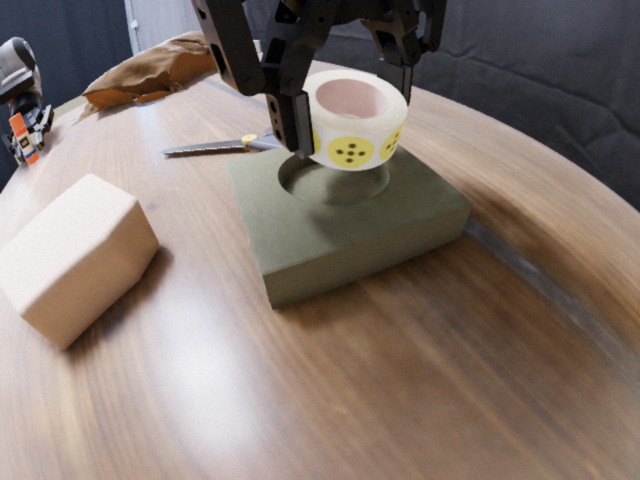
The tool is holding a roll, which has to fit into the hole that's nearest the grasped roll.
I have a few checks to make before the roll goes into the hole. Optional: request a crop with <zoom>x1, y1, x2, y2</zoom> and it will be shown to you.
<zoom>220, 70, 450, 300</zoom>
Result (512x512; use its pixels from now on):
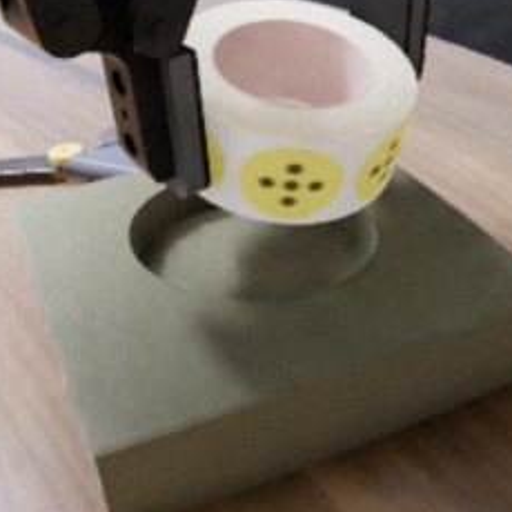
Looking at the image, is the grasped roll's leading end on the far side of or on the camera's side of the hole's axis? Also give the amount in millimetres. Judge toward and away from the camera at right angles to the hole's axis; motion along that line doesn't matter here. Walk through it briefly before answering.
Lower end at (280, 139), hole at (252, 224)
Gap along the axis ≈ 18.0 mm
Pushed straight in, it lands at (278, 196)
Its miss has a component of 28.8 px away from the camera
Scale that way ≈ 1.76 px/mm
Offset = 28.8 / 1.76 = 16.4 mm
=> 16.4 mm to the far side
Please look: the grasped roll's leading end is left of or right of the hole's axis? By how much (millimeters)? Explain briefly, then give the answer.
Lower end at (280, 139), hole at (252, 224)
Gap along the axis ≈ 18.0 mm
Pushed straight in, it lands at (278, 196)
Its miss has a component of 25.4 px right
Scale that way ≈ 3.57 px/mm
Offset = 25.4 / 3.57 = 7.1 mm
=> 7.1 mm right
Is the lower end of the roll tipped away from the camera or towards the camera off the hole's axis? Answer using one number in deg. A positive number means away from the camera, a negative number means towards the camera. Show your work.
If it were straight, the roll would be seen about 66° from end-on
It's seen about 49° from end-on
Its back end leans 66 - 49 = 17° towards the camera, so its lower end points away from the camera
=> +17
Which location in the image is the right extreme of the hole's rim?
(376, 228)
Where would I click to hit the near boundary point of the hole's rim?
(248, 300)
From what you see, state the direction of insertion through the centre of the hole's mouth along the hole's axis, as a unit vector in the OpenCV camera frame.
[0.02, 0.70, 0.71]
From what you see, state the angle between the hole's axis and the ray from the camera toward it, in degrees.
59
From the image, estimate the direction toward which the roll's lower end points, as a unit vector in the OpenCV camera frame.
[-0.05, 0.45, 0.89]
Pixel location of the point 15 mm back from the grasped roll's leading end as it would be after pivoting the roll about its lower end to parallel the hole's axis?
(281, 89)
